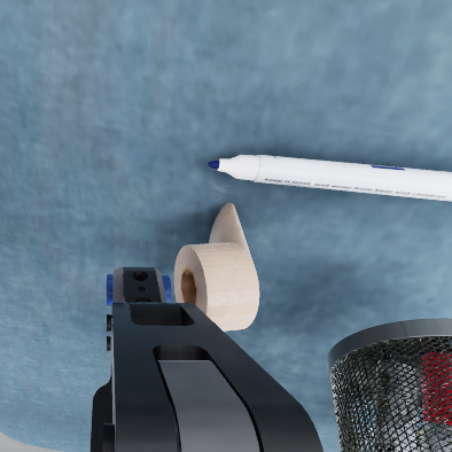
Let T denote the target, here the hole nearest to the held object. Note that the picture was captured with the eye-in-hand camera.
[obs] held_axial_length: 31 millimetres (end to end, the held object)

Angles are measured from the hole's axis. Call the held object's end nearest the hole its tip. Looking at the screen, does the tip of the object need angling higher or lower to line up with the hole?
Higher
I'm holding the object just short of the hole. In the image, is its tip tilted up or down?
Down
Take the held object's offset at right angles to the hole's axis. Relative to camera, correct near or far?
Far
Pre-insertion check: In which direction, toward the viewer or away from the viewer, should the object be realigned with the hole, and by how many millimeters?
Away from the viewer, 3.8 mm
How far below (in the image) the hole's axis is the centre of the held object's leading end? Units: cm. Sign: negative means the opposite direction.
-0.01
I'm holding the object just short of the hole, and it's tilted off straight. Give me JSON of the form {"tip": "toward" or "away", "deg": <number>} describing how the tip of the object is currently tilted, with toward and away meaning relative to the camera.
{"tip": "toward", "deg": 5}
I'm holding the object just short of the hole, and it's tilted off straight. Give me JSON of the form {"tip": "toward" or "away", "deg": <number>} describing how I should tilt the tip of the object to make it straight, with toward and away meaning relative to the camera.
{"tip": "away", "deg": 5}
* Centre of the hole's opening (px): (188, 288)
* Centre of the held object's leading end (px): (168, 290)
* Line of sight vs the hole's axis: 69°
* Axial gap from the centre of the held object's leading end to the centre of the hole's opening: 1.20 cm
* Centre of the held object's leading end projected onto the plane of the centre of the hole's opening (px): (190, 288)
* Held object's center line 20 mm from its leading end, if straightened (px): (129, 293)
